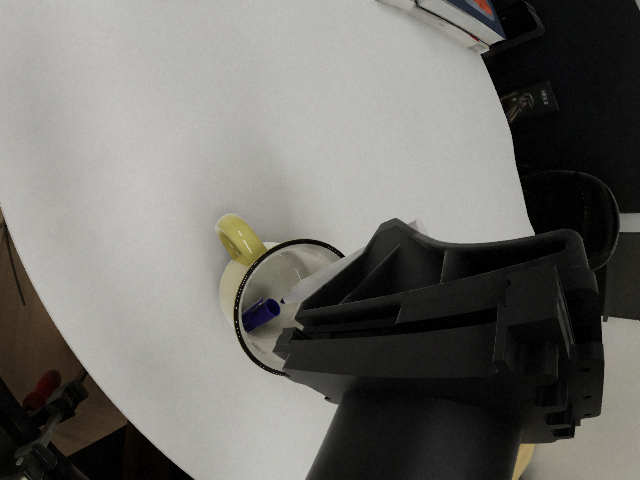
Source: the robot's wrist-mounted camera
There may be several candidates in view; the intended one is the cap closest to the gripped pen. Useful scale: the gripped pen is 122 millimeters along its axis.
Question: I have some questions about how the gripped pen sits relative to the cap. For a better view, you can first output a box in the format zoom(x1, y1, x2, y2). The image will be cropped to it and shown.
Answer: zoom(250, 250, 350, 350)
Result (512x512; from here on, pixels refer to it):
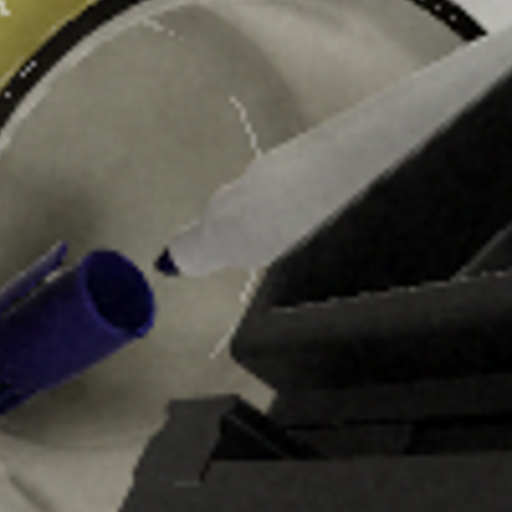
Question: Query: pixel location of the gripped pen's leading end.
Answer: [158, 268]
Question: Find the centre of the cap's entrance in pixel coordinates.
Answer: [118, 292]
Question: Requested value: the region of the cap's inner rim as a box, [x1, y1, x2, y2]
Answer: [85, 254, 151, 330]
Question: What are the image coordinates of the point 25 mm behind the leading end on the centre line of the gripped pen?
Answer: [267, 215]
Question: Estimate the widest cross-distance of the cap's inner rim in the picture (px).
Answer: 84
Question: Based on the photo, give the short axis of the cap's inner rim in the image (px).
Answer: 54
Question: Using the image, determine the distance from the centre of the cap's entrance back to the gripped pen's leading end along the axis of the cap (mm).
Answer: 13
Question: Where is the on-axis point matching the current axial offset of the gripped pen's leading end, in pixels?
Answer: [172, 256]
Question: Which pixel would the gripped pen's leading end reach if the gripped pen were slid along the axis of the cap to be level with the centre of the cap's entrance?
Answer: [104, 304]
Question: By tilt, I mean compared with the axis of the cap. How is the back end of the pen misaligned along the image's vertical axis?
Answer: Tilted down
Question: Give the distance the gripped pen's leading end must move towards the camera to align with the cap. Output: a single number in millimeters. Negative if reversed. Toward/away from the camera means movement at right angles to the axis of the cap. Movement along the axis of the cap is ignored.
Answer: -4
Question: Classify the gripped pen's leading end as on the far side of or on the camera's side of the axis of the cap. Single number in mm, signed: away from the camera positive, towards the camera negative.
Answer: -4
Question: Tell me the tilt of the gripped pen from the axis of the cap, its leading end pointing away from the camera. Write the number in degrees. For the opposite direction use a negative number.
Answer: 8.8
